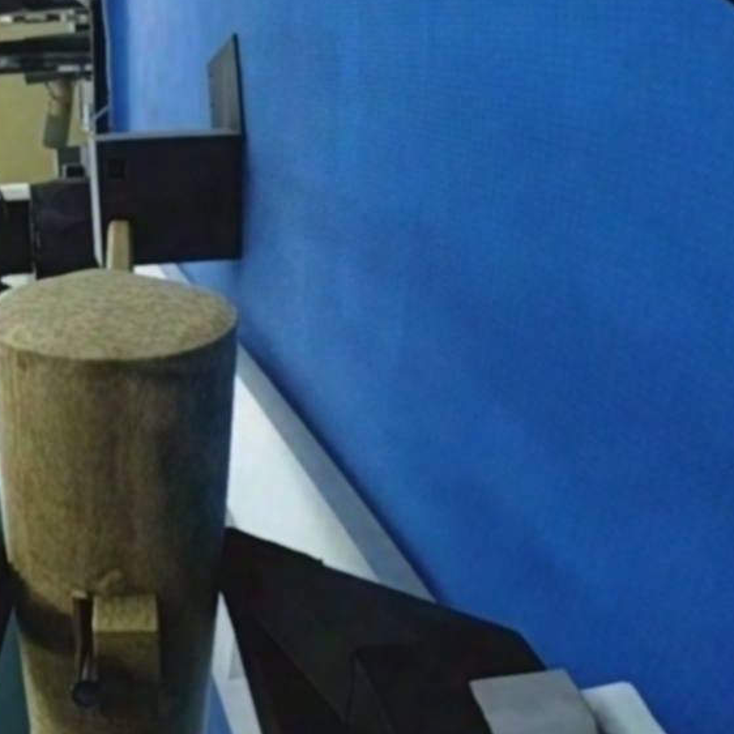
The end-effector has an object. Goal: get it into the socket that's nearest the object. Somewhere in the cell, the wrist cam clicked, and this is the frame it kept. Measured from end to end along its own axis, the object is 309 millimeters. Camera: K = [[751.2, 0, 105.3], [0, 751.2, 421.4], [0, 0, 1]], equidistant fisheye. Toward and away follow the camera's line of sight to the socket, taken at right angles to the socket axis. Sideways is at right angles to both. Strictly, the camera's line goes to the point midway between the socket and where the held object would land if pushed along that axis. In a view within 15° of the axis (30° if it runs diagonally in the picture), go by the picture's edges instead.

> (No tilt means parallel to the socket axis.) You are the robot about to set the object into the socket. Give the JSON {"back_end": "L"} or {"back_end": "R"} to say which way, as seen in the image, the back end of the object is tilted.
{"back_end": "L"}
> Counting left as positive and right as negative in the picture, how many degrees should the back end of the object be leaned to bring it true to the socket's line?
-7°
